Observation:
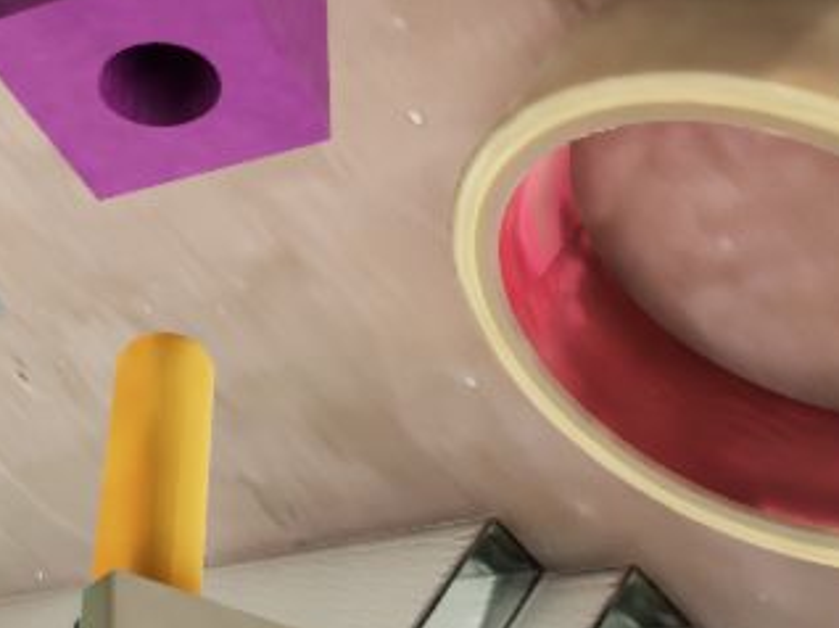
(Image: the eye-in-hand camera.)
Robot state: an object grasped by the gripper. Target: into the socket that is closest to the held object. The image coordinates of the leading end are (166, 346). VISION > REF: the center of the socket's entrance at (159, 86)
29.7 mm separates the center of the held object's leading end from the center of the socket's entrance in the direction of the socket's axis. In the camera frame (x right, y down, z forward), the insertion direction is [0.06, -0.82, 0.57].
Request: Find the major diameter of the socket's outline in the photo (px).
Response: 125
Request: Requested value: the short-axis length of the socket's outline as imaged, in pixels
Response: 84
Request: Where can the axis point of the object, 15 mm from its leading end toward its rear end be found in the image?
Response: (154, 483)
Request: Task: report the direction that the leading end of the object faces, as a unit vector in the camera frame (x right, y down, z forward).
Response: [0.09, -0.76, 0.65]
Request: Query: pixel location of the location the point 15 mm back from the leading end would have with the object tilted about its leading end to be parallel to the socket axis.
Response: (160, 491)
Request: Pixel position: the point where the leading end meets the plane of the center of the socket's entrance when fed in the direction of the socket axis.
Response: (177, 106)
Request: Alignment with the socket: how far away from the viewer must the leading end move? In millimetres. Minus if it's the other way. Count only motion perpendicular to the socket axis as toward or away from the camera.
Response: -3.0
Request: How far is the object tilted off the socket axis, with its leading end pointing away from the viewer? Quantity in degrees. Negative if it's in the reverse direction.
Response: +5.7
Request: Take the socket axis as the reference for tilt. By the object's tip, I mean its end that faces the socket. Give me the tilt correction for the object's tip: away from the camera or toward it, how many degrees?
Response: Toward the camera, 5.7°
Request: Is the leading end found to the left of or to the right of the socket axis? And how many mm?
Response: 2.0 mm right
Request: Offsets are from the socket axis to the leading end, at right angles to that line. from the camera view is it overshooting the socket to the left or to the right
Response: to the right
